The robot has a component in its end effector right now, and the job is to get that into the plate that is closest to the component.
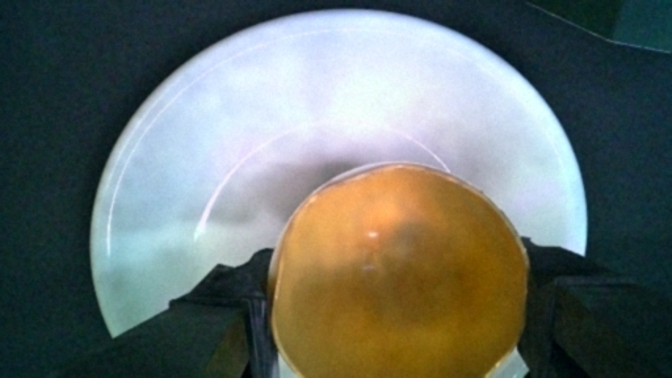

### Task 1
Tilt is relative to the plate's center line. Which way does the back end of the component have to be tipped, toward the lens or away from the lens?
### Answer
Away from the lens
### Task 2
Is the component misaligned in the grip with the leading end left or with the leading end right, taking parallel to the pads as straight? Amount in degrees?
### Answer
9° left
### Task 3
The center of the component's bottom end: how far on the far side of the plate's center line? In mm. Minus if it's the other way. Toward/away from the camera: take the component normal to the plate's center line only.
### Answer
-1.4
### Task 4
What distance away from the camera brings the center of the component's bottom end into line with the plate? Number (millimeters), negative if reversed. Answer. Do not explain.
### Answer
1.4
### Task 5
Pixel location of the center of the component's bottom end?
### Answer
[372, 248]
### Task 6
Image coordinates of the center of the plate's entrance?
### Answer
[343, 263]
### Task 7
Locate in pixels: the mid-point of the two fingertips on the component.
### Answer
[391, 256]
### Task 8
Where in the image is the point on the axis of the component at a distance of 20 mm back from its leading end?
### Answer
[390, 279]
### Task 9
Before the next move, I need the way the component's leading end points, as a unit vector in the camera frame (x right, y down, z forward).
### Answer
[-0.12, -0.20, 0.97]
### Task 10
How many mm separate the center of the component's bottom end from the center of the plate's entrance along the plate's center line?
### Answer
0.3 mm
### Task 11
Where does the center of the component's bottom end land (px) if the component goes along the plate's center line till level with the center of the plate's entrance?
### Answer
[371, 247]
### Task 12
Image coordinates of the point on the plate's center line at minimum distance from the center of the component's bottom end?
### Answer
[344, 263]
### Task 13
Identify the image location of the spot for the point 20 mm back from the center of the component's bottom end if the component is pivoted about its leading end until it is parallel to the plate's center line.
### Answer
[389, 299]
